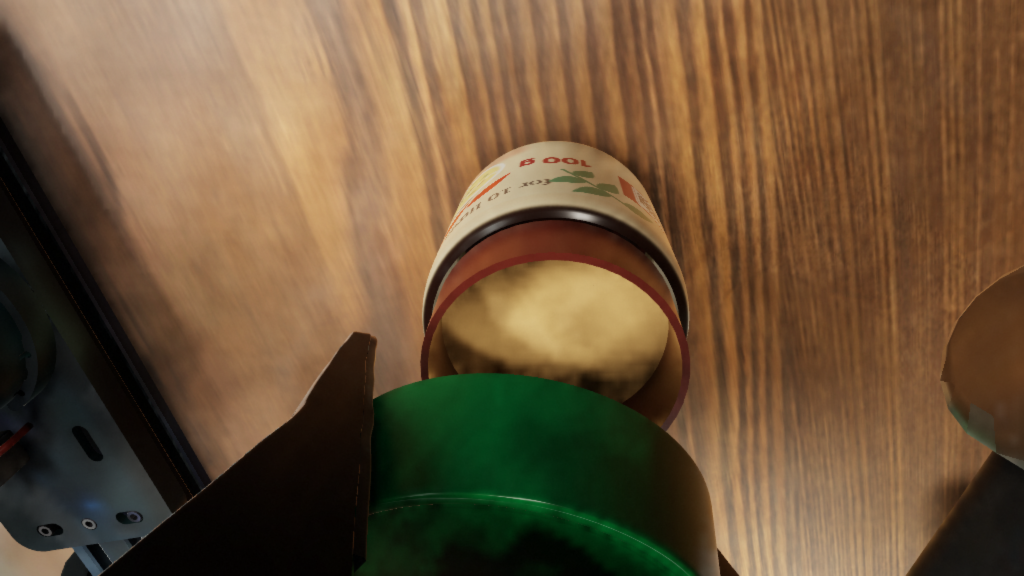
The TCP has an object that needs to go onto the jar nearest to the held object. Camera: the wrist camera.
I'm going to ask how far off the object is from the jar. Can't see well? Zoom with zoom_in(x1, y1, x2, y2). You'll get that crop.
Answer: zoom_in(280, 6, 850, 576)
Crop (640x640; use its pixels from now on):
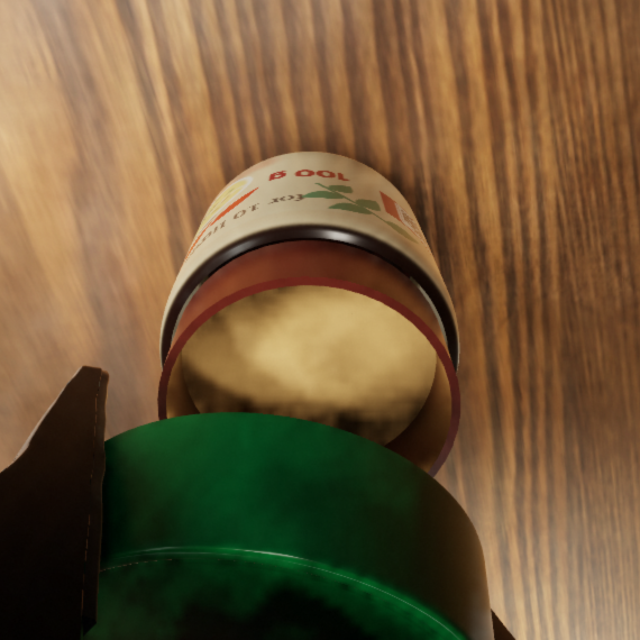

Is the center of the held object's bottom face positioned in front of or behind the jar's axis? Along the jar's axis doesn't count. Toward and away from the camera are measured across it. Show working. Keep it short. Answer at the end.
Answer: Leading end at x=259, y=570, jar at x=307, y=415
Gap along the axis ≈ 36.4 mm
Pushed straight on, it lands at x=271, y=433
Its miss has a component of 19.6 px away from the viewer
Scale that way ≈ 4.22 px/mm
Offset = 19.6 / 4.22 = 4.6 mm
=> Behind

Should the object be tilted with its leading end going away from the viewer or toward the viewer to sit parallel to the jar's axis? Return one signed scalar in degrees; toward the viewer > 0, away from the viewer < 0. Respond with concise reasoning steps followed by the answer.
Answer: If it were straight, the object would be seen about 45° from end-on
It's seen about 56° from end-on
Its tail end leans 56 - 45 = 11° away from the viewer, so its leading end points toward the viewer
=> -11
